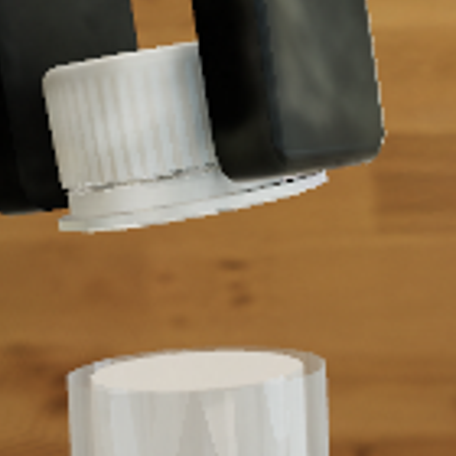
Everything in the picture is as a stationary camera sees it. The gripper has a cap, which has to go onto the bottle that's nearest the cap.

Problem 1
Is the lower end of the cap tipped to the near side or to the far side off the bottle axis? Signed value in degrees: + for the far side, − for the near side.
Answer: -1
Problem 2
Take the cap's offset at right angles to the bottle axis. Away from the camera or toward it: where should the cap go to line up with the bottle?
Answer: Away from it
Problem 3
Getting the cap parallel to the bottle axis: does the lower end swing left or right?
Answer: Left
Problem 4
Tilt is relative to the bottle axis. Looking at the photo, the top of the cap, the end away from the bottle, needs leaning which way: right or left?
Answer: right
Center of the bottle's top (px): (197, 369)
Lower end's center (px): (195, 208)
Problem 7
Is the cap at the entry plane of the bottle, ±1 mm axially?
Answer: No
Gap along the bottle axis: 17.4 mm
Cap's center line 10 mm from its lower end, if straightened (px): (191, 110)
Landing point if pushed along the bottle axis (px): (203, 378)
